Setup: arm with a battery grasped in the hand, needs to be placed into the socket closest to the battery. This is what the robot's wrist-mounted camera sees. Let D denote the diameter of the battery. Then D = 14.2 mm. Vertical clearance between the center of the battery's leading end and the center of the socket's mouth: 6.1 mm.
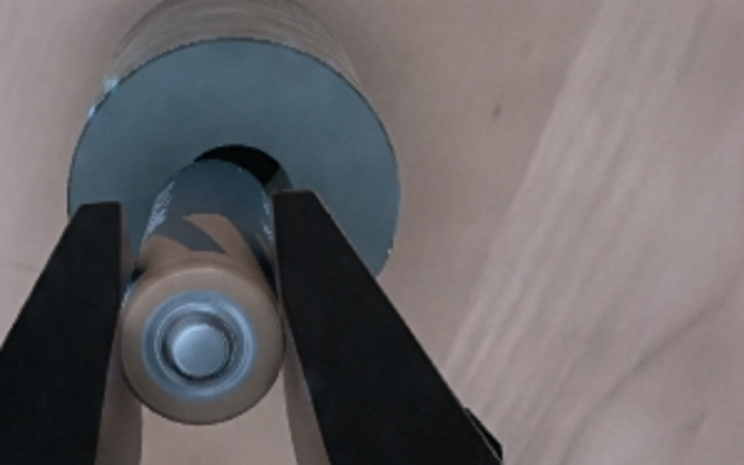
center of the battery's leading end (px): (212, 217)
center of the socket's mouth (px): (234, 203)
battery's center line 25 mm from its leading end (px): (207, 271)
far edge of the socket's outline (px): (235, 260)
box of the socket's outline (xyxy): [173, 144, 295, 260]
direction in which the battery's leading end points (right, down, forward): [-0.01, -0.14, 0.99]
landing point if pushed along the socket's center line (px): (212, 202)
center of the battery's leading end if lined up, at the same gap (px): (235, 218)
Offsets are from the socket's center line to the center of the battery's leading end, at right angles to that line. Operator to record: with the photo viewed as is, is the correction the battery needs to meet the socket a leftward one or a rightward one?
Rightward
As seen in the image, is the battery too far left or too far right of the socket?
Too far left
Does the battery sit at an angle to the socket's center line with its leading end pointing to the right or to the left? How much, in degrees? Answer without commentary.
right, 1 deg
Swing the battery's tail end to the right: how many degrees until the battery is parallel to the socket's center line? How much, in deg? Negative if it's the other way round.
+1
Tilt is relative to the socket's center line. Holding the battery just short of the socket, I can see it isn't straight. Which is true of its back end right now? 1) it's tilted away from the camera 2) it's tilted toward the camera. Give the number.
2
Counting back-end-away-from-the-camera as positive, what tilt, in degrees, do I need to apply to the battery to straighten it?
5 degrees
